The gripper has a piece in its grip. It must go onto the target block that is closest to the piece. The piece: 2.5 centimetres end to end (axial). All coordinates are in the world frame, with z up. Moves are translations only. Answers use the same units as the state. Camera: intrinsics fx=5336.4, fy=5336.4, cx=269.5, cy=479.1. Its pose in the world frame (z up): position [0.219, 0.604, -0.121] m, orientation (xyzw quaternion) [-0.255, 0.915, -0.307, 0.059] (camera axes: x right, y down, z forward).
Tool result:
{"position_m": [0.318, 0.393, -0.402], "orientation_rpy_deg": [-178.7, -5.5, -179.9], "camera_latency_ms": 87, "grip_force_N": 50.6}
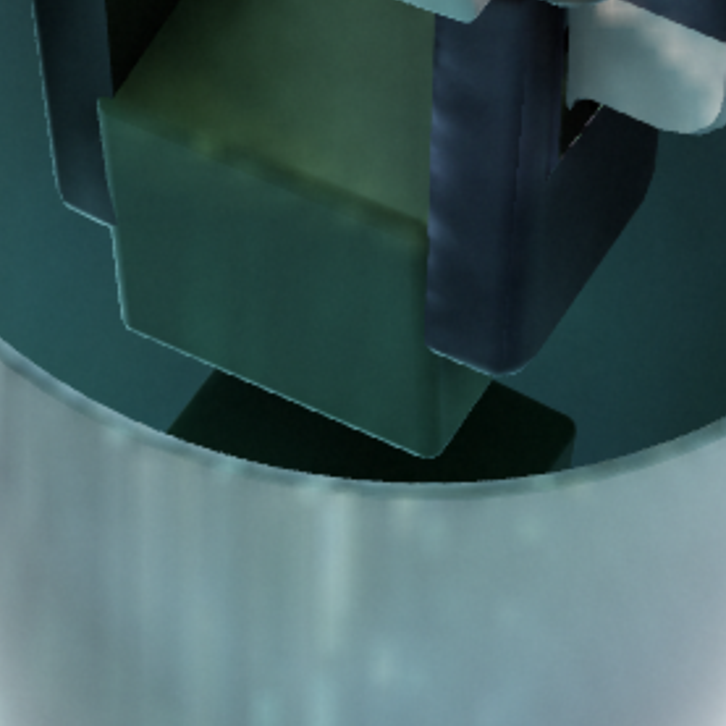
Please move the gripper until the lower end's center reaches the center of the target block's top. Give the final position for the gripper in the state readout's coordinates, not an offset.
[0.317, 0.396, -0.419]
